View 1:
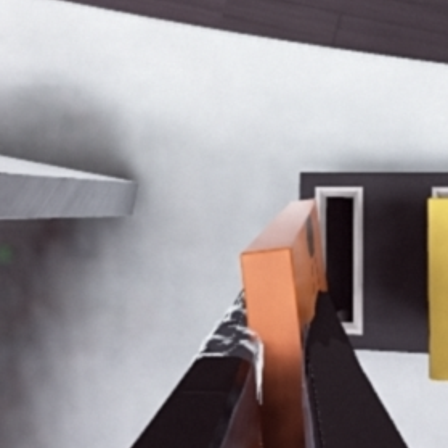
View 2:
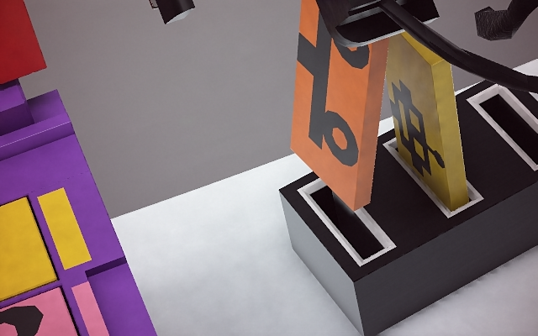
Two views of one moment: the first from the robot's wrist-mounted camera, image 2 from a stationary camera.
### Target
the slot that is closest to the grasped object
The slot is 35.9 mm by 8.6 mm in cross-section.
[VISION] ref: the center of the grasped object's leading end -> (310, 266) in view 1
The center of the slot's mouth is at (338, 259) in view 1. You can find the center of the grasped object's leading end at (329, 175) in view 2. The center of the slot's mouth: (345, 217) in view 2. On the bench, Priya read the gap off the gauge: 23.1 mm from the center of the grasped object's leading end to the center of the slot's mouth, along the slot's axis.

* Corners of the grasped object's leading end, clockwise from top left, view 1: (289, 201), (316, 198), (332, 330), (305, 334)
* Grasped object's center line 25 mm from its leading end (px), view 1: (306, 284)
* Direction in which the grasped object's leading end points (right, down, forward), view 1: [0.03, 0.05, 1.00]
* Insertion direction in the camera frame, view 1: [0.22, 0.12, 0.97]
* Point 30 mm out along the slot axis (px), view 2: (333, 157)
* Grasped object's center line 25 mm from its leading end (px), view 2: (334, 120)
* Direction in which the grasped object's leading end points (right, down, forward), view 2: [-0.04, 0.69, 0.72]
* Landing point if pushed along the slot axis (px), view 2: (339, 221)
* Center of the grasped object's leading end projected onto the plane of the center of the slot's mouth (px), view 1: (329, 259)
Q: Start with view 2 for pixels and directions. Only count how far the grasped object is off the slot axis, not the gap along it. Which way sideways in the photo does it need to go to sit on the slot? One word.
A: right
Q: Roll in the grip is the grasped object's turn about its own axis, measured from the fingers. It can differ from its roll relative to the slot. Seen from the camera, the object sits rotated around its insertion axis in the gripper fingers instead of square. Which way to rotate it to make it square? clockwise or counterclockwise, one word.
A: clockwise
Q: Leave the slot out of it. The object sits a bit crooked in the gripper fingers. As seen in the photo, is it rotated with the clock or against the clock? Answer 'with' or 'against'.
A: against
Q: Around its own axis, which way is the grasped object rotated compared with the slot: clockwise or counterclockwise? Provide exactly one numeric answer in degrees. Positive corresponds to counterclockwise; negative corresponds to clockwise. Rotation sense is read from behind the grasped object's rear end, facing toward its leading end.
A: 7
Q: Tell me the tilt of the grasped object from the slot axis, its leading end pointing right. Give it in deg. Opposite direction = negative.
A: -12
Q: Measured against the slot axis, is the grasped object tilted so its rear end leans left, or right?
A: Right
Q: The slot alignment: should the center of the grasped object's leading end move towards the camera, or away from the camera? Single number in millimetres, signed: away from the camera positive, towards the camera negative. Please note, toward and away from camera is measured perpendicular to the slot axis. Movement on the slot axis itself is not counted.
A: 1.2
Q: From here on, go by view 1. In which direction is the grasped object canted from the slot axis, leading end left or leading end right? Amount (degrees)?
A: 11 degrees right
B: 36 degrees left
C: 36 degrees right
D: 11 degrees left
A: D
